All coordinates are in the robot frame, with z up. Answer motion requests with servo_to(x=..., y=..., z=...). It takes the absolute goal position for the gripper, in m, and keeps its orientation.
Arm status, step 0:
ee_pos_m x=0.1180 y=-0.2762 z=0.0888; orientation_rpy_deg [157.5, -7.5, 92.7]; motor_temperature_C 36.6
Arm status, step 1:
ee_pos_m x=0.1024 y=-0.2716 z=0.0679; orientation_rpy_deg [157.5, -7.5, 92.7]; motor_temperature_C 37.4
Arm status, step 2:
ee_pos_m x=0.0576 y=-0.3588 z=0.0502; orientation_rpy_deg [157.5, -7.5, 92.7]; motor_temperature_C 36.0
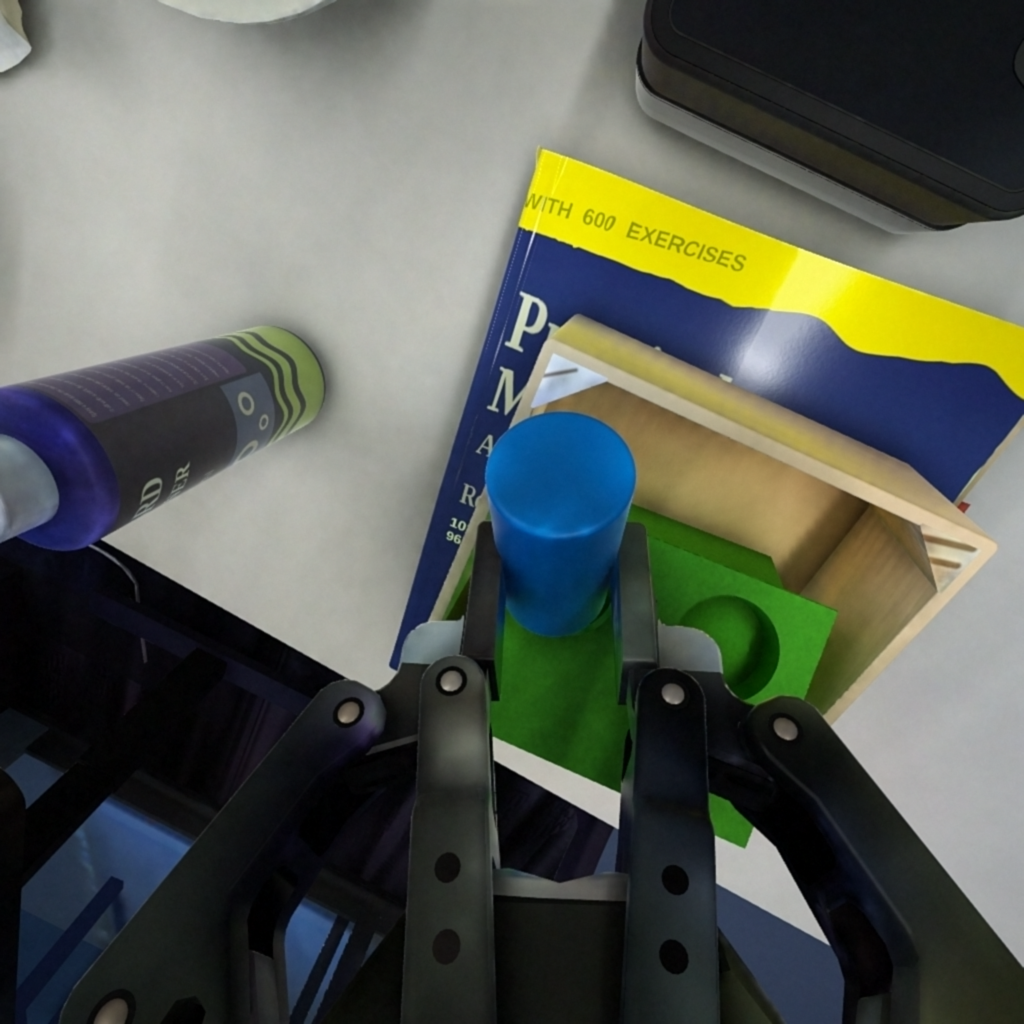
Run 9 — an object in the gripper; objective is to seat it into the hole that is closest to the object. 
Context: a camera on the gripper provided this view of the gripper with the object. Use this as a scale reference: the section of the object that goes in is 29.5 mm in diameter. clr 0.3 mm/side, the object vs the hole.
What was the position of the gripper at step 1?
x=0.1024 y=-0.2716 z=0.0679
